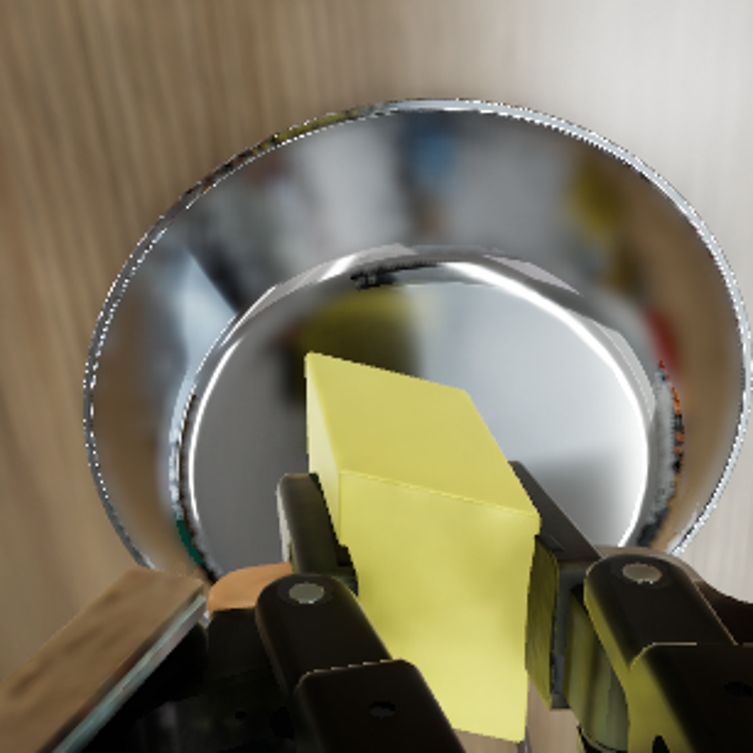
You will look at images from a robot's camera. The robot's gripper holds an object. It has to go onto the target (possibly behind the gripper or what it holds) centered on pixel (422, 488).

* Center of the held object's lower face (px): (386, 472)
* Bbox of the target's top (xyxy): [184, 263, 671, 669]
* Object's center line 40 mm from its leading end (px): (437, 615)
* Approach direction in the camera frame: [0.07, -0.45, 0.89]
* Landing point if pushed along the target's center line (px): (377, 430)
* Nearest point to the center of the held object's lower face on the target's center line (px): (434, 533)

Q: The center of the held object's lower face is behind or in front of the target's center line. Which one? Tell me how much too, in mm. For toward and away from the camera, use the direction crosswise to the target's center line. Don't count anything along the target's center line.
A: In front, 14.5 mm

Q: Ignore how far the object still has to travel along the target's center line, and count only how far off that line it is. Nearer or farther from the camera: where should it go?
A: farther

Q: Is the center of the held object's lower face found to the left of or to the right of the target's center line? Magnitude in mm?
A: Left, 5.7 mm

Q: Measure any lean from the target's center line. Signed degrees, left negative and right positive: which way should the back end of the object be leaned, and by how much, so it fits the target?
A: -4°

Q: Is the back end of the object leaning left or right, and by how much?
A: Right, 4°
